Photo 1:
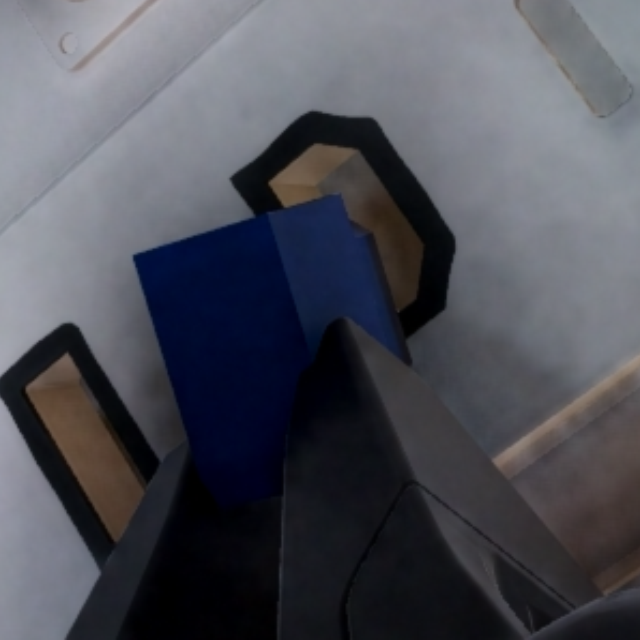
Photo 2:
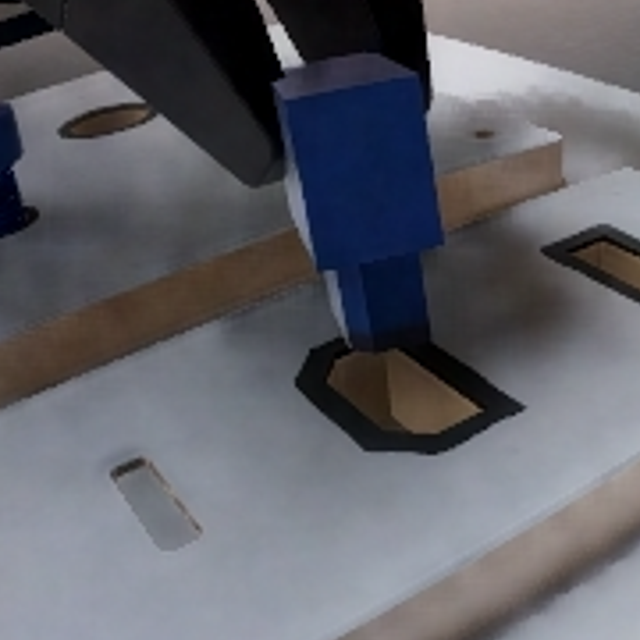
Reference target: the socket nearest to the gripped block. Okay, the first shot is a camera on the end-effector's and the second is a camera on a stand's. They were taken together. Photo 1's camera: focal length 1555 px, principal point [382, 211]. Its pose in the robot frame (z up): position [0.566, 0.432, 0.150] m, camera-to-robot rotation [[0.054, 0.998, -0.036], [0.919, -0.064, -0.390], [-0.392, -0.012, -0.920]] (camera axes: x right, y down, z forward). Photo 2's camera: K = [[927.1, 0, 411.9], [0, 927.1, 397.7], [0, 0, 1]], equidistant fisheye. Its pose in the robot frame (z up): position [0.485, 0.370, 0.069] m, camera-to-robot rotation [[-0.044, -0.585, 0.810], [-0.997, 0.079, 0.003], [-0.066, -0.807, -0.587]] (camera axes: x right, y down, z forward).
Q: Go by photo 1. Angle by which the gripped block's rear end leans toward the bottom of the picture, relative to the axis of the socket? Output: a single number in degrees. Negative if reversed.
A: 7
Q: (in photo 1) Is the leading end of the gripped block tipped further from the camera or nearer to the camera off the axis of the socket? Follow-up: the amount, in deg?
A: 4 deg further
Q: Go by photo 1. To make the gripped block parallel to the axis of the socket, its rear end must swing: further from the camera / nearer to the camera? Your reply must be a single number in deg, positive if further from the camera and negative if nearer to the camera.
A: 4
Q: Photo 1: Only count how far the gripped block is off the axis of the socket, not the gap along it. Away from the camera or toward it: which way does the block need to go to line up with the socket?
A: away
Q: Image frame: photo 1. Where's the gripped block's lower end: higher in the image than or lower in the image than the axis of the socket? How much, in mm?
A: 8 mm lower
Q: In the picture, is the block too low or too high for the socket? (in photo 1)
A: It's too low in the picture.
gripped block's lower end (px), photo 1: [354, 308]
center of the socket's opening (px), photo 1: [352, 228]
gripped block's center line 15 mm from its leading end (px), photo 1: [293, 337]
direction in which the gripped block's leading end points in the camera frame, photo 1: [0.32, -0.10, 0.94]
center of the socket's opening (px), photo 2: [393, 385]
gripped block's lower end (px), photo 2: [376, 318]
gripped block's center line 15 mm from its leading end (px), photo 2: [353, 184]
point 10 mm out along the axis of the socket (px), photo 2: [385, 300]
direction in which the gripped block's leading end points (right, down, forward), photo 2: [0.14, 0.86, 0.48]
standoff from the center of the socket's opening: 4 mm
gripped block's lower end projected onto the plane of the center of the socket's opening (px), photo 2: [379, 346]
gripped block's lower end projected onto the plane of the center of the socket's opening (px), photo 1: [369, 306]
